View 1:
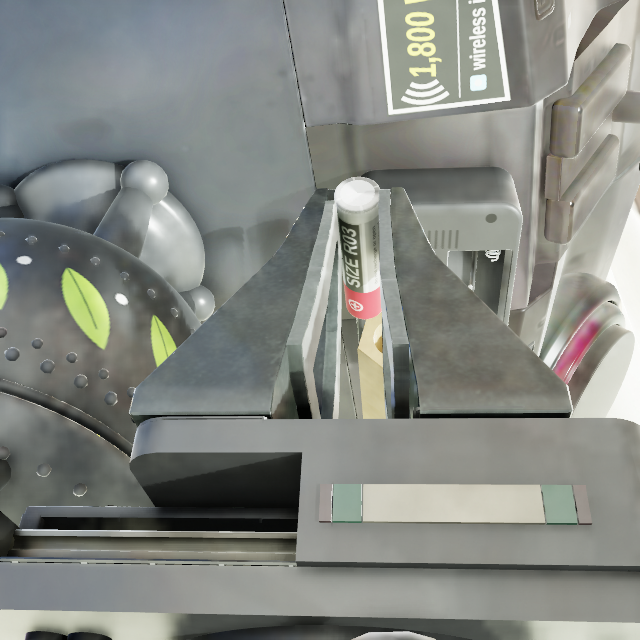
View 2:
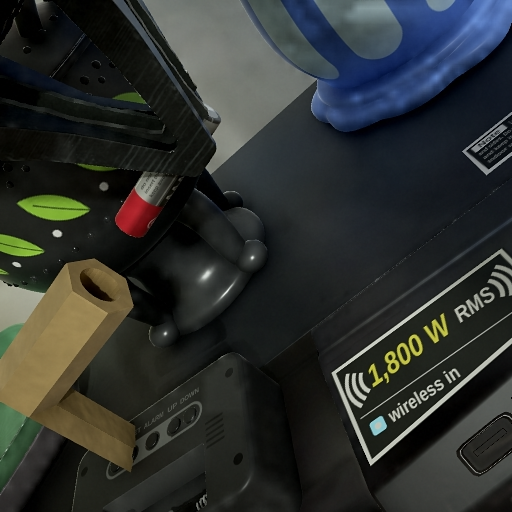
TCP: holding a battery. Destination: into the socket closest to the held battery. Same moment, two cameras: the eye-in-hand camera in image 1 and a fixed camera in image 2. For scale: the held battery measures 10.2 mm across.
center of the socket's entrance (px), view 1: x=397, y=337
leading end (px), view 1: x=365, y=306
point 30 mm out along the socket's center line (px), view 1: x=397, y=271
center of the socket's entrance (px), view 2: x=100, y=284
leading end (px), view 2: x=127, y=229
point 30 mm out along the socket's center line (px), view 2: x=153, y=212
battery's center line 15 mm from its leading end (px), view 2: x=152, y=192
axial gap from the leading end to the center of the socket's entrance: 16.3 mm
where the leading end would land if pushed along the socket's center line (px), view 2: x=101, y=266
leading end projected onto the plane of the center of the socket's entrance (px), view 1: x=367, y=340
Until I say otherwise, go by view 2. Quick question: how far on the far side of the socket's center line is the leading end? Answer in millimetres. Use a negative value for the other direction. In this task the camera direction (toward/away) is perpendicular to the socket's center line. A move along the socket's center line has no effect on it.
8.0
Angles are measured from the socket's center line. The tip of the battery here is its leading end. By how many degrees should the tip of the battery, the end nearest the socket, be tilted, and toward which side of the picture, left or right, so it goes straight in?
2° to the left
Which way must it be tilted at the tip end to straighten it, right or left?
left
